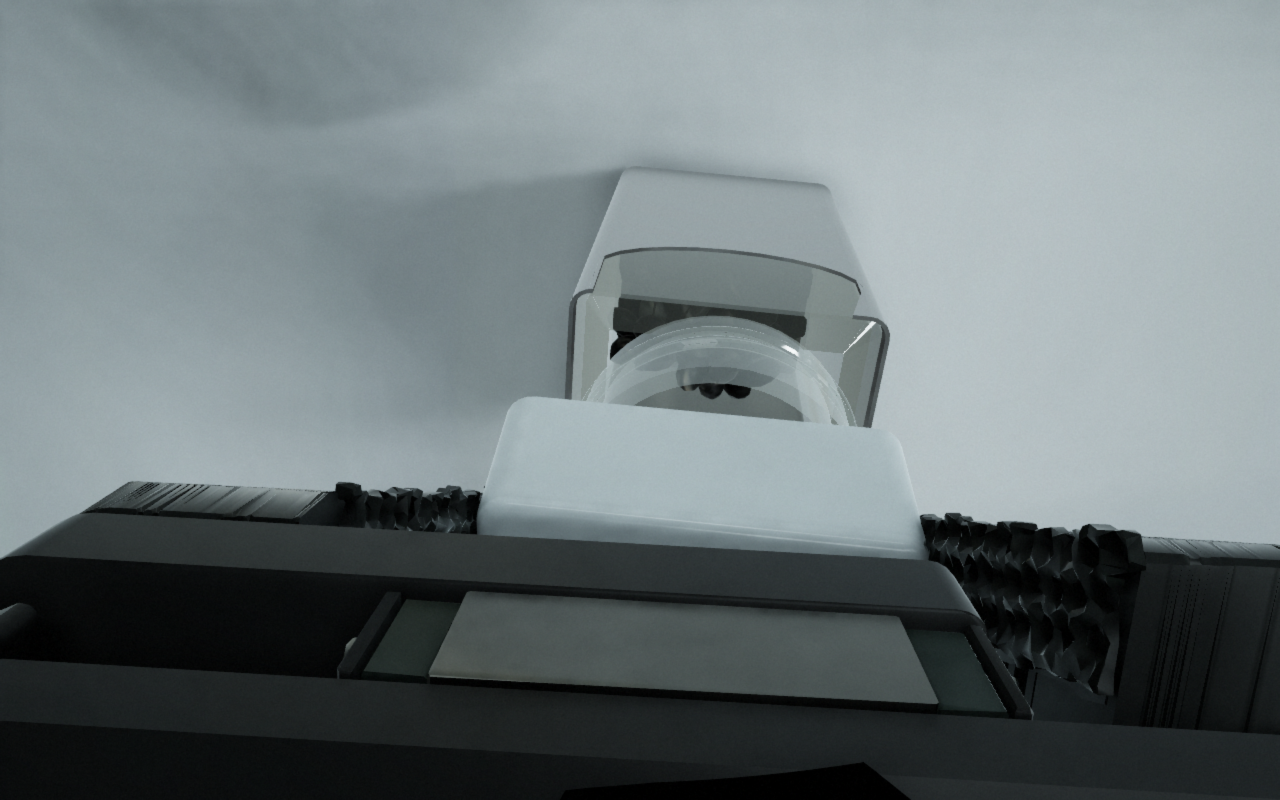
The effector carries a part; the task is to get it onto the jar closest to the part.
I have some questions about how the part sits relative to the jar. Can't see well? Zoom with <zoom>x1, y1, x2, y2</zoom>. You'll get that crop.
<zoom>420, 200, 1020, 800</zoom>
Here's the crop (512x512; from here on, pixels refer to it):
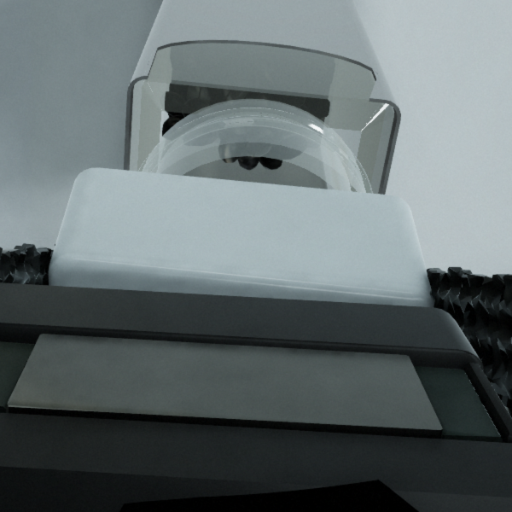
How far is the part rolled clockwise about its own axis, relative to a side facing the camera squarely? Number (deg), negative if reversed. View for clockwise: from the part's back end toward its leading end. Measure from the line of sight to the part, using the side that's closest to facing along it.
4
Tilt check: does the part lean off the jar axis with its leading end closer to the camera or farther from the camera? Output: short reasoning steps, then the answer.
If it were straight, the part would be seen about 36° from end-on
It's seen about 44° from end-on
Its back end leans 44 - 36 = 8° farther from the camera, so its leading end points closer to the camera
So: closer
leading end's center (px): [227, 303]
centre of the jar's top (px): [249, 257]
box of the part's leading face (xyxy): [73, 164, 416, 416]
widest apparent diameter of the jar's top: 253 px
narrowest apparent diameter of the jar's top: 211 px
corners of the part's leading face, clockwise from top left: [73, 164], [416, 196], [352, 416], [76, 389]
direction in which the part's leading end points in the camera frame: [0.06, -0.58, 0.81]
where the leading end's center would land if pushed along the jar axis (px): [229, 269]
